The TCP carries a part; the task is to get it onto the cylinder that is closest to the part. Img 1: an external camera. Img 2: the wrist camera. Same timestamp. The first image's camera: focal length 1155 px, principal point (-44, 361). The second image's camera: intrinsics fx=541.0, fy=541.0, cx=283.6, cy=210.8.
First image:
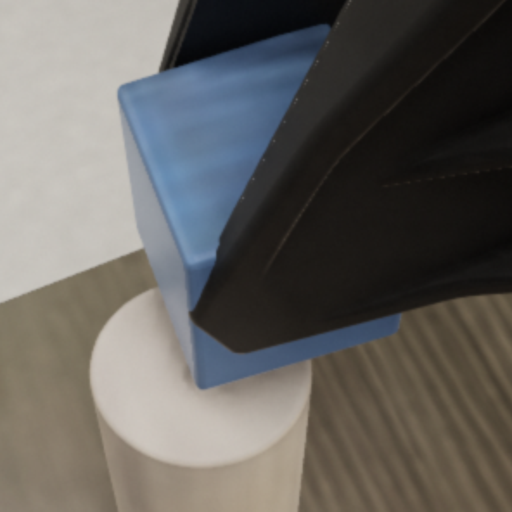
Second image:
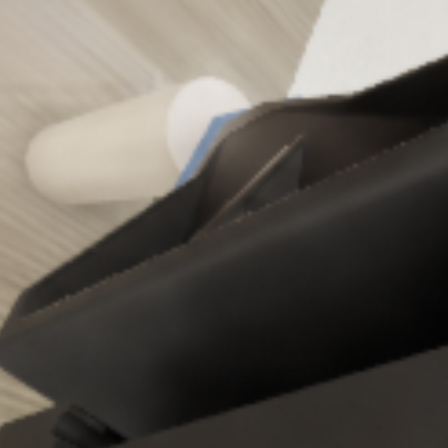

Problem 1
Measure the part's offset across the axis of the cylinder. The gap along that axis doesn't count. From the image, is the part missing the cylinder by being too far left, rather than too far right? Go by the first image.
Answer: No
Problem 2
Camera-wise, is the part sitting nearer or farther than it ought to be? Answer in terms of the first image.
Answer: farther
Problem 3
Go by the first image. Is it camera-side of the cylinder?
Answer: No.
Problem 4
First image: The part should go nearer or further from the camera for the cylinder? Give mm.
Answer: Nearer, 13 mm.
